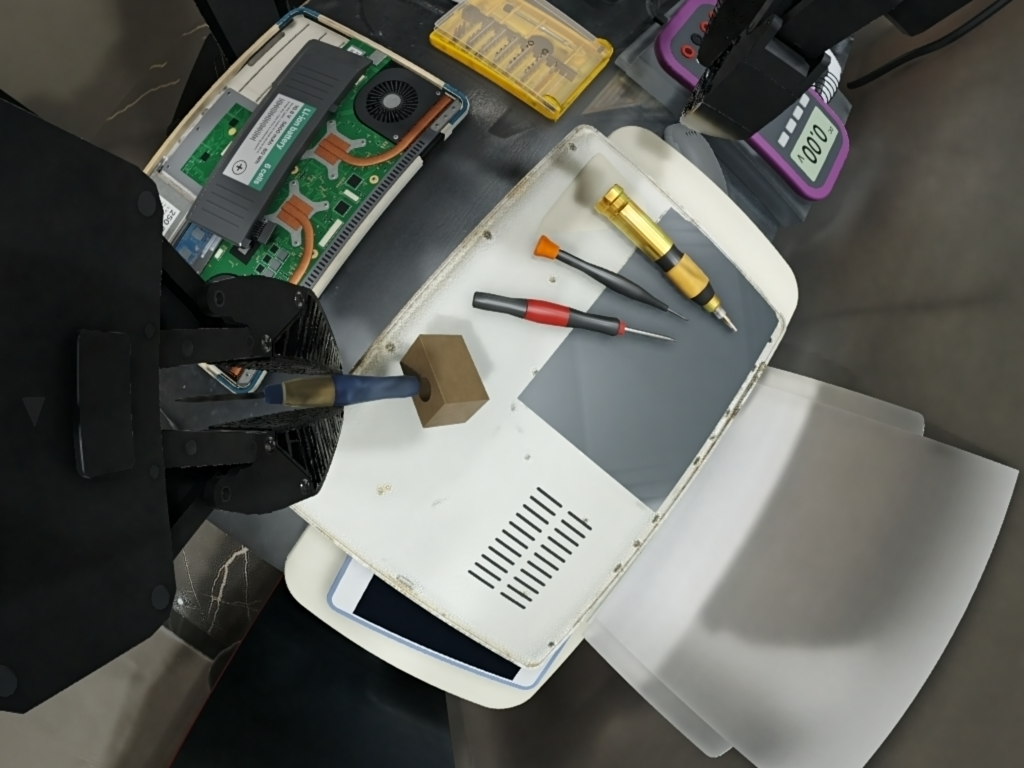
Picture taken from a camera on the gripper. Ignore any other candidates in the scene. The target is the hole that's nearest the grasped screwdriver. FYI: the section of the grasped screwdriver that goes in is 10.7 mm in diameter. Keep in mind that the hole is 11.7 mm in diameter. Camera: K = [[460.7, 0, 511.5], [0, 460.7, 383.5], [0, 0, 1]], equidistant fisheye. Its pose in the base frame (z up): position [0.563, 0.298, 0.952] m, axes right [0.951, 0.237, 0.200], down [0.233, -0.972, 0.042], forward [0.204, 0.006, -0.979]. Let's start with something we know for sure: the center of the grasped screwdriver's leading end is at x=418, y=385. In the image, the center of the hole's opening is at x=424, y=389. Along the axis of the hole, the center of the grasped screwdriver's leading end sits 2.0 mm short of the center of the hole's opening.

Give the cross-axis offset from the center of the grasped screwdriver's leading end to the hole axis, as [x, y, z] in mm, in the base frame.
[1.8, -1.4, 2.1]
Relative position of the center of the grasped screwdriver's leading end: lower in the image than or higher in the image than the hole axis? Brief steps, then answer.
Leading end at x=418, y=385, hole at x=424, y=389
Gap along the axis ≈ 2.0 mm
Pushed straight in, it lands at x=421, y=385
Its miss has a component of 4.2 px up in the image
Scale that way ≈ 2.1 px/mm
Offset = 4.2 / 2.1 = 2.0 mm
So: Higher
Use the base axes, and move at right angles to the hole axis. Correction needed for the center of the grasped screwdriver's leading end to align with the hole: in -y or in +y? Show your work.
Move down in the image ≈ 2.0 mm, along [0.30, -0.95, 0.05]
Move away from the camera ≈ -2.4 mm, along [-0.49, -0.20, -0.85]
y: 2.0 × -0.95 + -2.4 × -0.2 = -1.4 mm
So: -y
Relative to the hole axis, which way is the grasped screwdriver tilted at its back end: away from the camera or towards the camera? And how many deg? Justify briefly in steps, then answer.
Leading end at x=418, y=385
50 mm back along its center line: x=317, y=391
If it were straight, that would be at x=319, y=392
The difference has a component of 1.4 px away from the camera
At about 0.75 px/mm, that's 1.4 / 0.75 = 1.9 mm
Its back end leans asin(1.9 / 50) = 2° that way, so its leading end points towards the camera
So: 2 degrees away
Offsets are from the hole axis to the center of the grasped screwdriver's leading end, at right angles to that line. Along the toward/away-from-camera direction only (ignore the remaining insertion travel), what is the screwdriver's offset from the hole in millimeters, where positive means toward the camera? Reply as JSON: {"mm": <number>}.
{"mm": -2.4}
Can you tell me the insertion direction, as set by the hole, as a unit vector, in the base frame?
[0.82, 0.23, -0.53]
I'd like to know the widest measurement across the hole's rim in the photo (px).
25
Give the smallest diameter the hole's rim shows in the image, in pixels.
13
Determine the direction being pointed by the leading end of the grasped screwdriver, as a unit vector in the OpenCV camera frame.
[0.75, -0.05, 0.66]
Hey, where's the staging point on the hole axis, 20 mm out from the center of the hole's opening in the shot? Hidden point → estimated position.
x=387, y=392
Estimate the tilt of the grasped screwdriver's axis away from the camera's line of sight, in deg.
61
